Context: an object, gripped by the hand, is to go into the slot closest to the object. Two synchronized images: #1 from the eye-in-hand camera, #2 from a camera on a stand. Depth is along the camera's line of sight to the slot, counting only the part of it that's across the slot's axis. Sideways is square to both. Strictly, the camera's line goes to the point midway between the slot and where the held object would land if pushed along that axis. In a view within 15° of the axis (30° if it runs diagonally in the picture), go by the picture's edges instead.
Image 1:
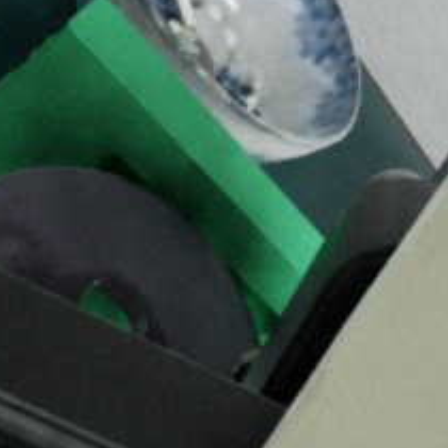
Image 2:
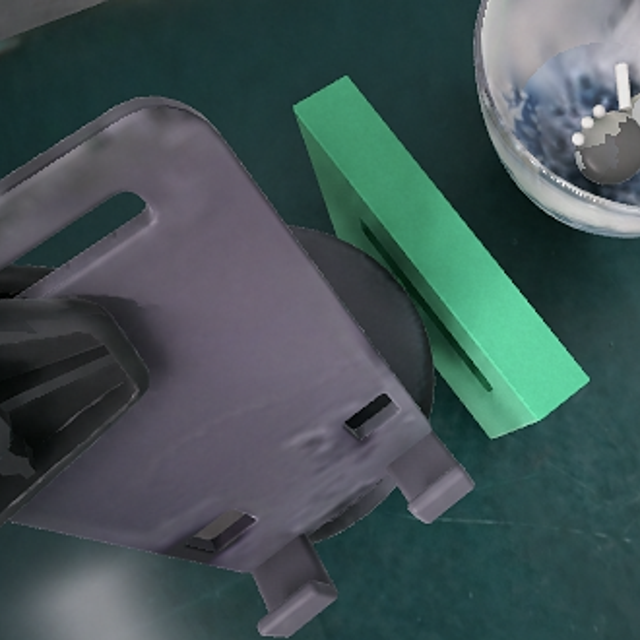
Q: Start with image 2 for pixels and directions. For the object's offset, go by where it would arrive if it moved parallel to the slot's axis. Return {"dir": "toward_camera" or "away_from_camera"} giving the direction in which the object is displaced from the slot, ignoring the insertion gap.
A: {"dir": "toward_camera"}
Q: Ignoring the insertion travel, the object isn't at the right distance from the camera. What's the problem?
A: It's too close to the camera.
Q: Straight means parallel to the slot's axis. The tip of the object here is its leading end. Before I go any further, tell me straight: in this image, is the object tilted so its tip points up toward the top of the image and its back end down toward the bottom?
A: Yes
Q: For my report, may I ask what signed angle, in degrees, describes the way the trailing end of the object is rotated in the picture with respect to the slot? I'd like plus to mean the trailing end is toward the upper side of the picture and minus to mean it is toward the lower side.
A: -2°
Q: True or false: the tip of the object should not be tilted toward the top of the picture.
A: True
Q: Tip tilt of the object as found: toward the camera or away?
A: As found, the tip is tilted 4° toward the camera.
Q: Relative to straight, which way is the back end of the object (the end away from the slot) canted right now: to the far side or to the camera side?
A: Far side
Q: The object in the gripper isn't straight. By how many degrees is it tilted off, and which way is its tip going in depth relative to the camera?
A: 4°, tip toward the camera
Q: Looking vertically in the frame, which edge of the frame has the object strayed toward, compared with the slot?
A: The top edge
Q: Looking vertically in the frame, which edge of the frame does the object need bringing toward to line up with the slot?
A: The bottom edge
